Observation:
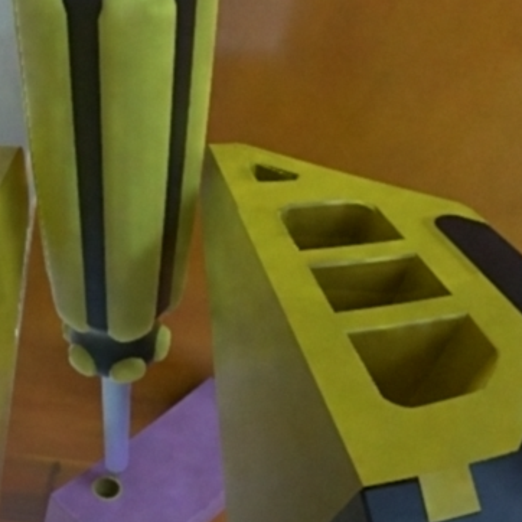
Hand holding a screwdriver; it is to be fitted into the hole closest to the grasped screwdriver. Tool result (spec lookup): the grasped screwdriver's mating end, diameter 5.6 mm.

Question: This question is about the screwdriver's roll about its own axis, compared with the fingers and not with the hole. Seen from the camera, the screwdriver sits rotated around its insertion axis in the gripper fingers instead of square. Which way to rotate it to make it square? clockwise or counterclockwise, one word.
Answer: counterclockwise
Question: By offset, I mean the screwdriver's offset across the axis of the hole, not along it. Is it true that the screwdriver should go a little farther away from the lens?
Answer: No
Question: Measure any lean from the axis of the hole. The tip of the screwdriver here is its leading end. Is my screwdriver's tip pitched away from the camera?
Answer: Yes.
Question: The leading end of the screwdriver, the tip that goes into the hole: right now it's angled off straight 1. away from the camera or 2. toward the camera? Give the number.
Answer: 1
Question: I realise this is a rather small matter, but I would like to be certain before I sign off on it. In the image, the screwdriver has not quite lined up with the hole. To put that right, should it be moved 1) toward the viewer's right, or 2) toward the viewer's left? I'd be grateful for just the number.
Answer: 2
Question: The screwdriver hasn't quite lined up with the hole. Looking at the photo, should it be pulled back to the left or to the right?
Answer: It should be pulled back to the left.
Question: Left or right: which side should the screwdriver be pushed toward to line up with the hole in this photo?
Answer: left
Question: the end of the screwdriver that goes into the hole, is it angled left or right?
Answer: right
